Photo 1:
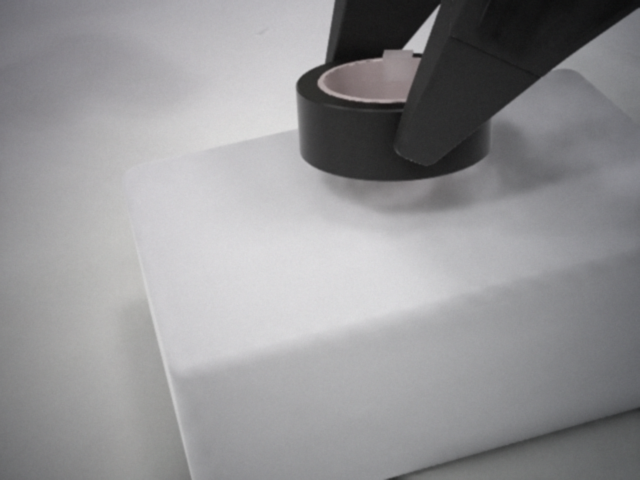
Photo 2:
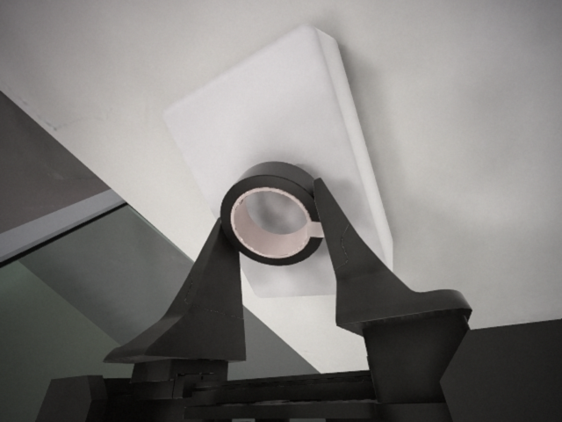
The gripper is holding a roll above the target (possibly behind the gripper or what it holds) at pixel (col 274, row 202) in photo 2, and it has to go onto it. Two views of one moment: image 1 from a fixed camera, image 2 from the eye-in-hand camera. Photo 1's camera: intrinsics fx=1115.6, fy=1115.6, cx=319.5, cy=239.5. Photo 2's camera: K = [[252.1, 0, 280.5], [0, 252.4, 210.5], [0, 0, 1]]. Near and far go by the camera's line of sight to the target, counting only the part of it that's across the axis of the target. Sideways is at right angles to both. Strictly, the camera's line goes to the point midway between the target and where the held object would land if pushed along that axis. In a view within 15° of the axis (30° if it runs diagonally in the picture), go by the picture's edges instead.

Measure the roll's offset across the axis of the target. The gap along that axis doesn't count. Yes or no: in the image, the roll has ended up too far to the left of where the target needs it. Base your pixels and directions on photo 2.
No
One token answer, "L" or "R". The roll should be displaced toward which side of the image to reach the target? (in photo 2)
L
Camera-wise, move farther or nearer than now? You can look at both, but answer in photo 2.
Farther
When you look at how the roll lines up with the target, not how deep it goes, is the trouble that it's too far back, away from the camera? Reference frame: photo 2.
No
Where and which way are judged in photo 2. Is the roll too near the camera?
Yes
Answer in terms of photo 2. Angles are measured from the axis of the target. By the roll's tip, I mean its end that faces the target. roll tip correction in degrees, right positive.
9
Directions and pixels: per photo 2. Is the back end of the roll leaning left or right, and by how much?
Right, 9°
